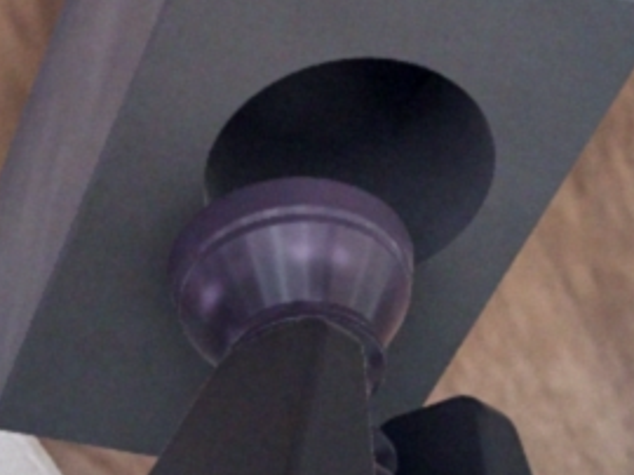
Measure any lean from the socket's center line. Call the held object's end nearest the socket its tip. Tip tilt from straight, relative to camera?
2° toward the camera.
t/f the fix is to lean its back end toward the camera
true
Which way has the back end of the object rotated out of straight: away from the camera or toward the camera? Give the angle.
Away from the camera, 2°
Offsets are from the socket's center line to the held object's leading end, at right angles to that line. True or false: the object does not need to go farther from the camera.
True
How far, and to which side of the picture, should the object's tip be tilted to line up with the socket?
2° to the left
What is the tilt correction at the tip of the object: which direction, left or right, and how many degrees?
Left, 2°
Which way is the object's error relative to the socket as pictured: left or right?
Left
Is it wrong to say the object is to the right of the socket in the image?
Yes
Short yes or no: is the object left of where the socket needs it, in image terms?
Yes
